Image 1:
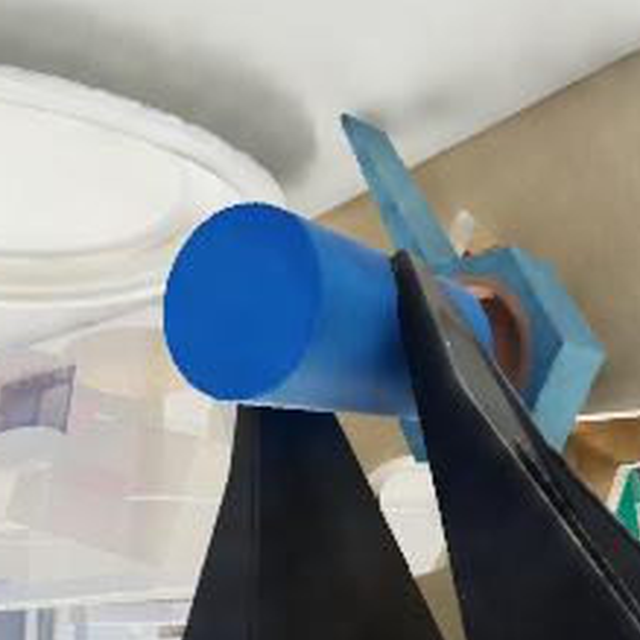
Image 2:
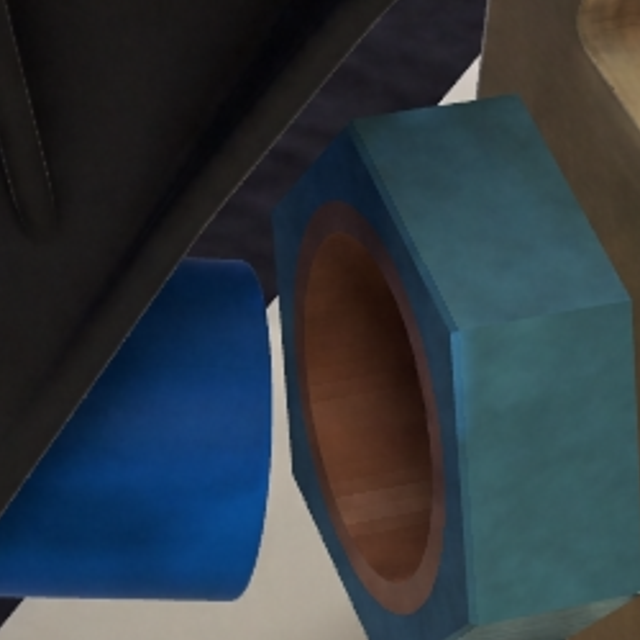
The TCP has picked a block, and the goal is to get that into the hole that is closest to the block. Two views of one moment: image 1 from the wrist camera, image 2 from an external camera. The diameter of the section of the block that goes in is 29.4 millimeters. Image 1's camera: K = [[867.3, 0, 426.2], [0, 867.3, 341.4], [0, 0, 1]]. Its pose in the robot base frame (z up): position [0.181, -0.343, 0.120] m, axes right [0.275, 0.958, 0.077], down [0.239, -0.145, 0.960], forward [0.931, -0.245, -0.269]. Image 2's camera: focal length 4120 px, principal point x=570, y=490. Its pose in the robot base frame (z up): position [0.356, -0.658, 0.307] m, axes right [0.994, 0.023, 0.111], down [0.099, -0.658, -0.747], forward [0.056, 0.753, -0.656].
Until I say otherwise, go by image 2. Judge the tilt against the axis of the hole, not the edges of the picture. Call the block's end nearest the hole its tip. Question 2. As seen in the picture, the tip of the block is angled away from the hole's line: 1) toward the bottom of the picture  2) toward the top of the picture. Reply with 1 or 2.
1
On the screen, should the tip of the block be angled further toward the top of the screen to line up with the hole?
Yes
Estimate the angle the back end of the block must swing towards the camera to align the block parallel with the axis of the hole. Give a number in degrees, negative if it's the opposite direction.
6
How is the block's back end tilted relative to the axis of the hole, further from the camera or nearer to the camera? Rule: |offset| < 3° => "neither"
further
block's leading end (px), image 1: x=426, y=348
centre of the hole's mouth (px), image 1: x=461, y=356
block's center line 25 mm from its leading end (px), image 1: x=363, y=332
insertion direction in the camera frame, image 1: [0.64, 0.16, 0.75]
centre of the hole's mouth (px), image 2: x=366, y=408
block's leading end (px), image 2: x=241, y=431
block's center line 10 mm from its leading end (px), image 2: x=126, y=427
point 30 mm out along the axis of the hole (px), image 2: x=37, y=469
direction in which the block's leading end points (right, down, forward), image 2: [0.97, 0.03, 0.26]
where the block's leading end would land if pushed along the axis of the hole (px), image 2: x=366, y=408
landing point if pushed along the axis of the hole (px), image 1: x=461, y=356
